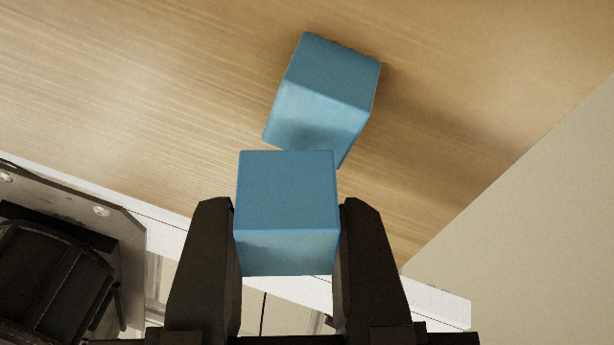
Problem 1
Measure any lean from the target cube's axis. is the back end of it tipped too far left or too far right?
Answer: right

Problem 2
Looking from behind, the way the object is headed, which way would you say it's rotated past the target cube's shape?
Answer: Counterclockwise.

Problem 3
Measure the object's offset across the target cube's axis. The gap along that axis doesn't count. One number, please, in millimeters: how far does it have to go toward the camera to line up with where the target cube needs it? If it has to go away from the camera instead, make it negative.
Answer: +9.9 mm

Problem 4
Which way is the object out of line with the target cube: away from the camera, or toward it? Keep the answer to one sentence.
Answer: It is out of line away from the camera.

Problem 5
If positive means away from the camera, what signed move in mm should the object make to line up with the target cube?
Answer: -9.9 mm

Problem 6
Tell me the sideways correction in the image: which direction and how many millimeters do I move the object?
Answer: Right, 2.8 mm

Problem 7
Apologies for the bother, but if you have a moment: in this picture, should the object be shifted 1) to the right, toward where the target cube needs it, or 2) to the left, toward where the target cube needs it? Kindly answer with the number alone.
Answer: 1
